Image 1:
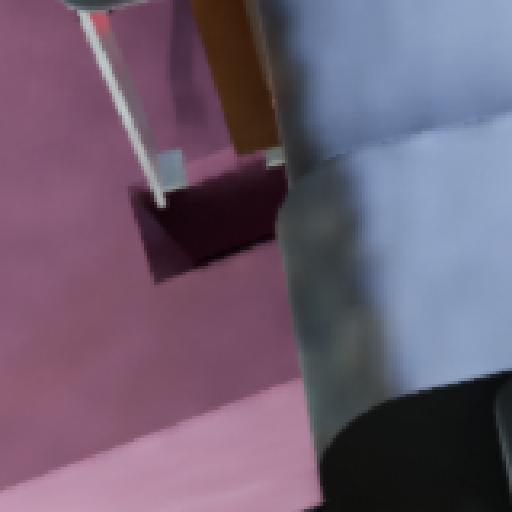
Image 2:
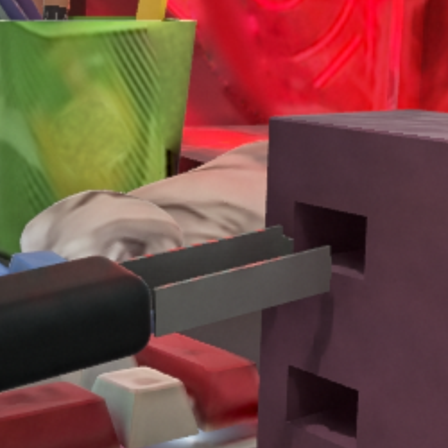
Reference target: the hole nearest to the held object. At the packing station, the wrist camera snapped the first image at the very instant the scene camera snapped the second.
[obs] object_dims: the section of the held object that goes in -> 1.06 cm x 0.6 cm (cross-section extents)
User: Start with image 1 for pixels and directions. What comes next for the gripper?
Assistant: Swing the held object's rear end 5° to the left and 8° toward the bottom of the picture, pivoting on its leading end. Turn it 5° anticlockwise, as seen from its rear end. Shift the held object 2.7 mm toward the bottom of the picture. Then slide it straight in.

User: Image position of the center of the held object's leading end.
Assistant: (224, 159)

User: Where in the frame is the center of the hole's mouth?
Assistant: (220, 204)

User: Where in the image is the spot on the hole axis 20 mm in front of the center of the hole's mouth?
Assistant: (139, 102)

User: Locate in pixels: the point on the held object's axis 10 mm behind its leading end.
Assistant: (200, 89)

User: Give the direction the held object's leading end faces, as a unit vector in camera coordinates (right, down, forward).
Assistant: [0.09, 0.50, 0.86]

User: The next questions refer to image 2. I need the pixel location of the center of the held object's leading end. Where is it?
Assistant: (307, 256)

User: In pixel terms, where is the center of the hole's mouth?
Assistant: (328, 239)

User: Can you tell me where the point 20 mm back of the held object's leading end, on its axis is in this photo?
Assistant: (178, 287)

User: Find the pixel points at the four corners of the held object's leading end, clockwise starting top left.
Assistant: (283, 224), (333, 246), (332, 290), (282, 265)

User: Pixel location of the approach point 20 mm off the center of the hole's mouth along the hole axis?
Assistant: (214, 257)

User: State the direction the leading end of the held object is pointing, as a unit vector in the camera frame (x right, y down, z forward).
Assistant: [0.85, -0.14, 0.50]

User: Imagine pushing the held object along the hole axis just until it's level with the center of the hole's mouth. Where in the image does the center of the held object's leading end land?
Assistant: (318, 254)

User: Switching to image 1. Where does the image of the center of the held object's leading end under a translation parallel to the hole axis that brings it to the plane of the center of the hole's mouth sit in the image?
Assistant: (232, 170)
